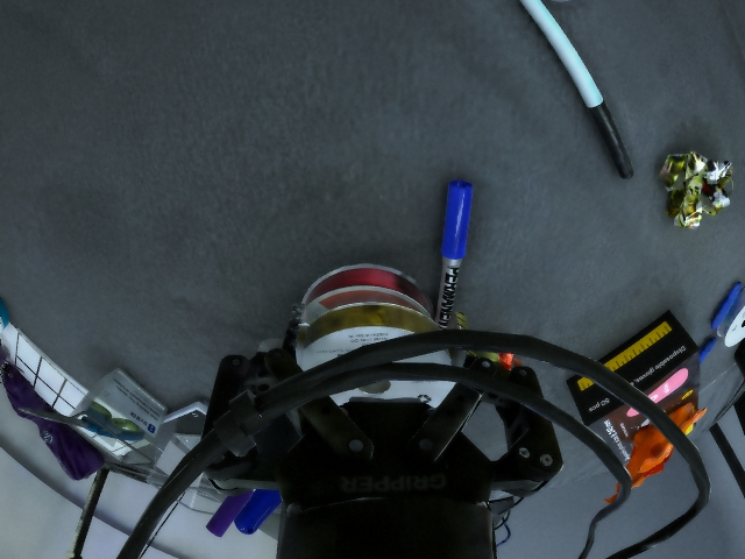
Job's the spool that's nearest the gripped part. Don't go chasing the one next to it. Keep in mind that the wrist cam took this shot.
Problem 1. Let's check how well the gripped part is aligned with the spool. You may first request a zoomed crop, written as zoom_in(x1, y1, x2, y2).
zoom_in(270, 210, 540, 480)
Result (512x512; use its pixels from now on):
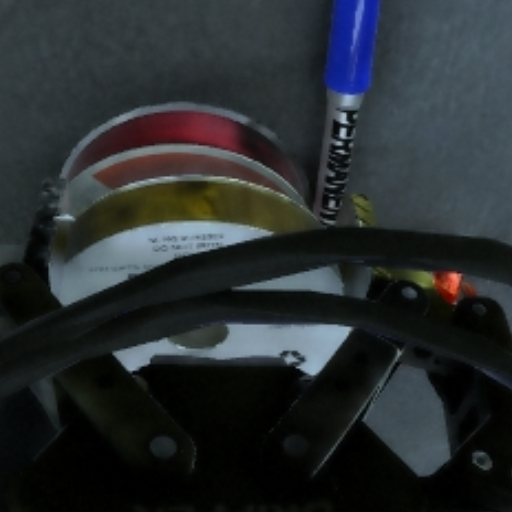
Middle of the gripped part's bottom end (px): (194, 284)
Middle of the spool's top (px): (179, 259)
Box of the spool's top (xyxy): [45, 148, 318, 341]
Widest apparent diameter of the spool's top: 274 px
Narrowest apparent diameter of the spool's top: 193 px
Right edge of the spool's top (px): (317, 263)
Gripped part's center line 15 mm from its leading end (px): (193, 319)
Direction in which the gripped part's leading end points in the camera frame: [0.01, -0.59, 0.80]
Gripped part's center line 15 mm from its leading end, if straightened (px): (193, 318)
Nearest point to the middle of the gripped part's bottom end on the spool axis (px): (178, 286)

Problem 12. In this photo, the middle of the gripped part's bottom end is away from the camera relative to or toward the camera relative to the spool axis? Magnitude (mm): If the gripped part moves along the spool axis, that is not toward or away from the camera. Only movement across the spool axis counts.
Toward, 2 mm

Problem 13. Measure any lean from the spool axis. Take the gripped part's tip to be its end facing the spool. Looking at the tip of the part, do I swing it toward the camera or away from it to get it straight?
Away

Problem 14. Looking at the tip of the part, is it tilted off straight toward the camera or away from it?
Toward

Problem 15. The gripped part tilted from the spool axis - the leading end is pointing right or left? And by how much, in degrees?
Left, 1°
